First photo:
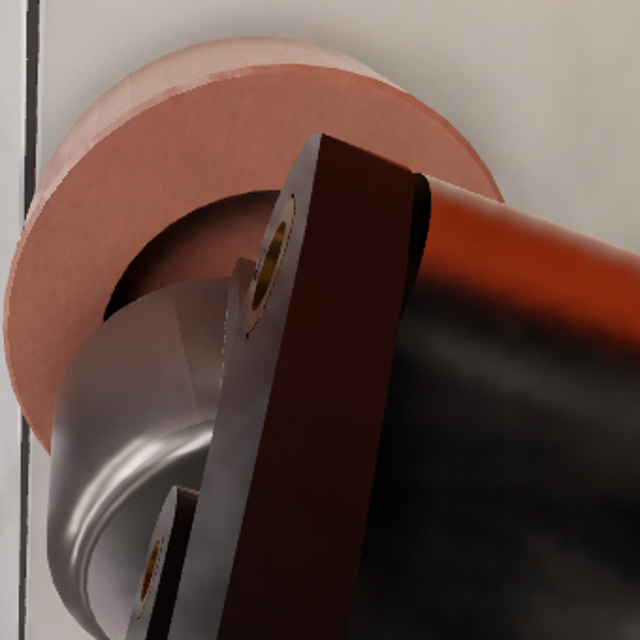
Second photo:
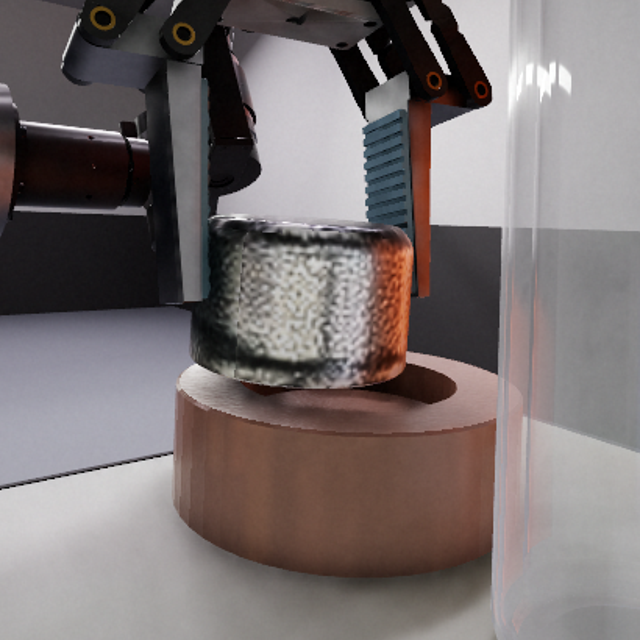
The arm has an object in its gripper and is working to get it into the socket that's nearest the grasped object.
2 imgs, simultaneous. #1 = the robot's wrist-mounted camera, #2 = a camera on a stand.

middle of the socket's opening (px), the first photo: (262, 359)
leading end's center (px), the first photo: (214, 426)
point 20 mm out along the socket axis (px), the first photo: (279, 416)
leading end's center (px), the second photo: (297, 356)
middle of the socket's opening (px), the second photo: (347, 378)
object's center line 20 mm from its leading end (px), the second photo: (302, 290)
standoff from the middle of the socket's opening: 6.2 mm
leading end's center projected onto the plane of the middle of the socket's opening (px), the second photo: (296, 377)
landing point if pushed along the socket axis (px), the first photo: (211, 409)

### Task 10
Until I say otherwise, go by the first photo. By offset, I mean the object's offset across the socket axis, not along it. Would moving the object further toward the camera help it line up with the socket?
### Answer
Yes

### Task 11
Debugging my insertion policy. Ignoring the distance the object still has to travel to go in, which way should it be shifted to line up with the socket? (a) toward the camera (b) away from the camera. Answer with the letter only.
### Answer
a

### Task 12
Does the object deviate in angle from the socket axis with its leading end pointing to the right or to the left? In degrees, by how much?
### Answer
3 degrees left

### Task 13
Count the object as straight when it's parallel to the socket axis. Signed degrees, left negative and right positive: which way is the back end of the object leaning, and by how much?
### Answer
+3°

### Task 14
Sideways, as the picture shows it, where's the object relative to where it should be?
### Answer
Too far left

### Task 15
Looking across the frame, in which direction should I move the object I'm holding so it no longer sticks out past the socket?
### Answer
To the right.

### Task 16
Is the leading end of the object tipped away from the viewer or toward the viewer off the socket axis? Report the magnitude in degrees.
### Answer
1 degree toward
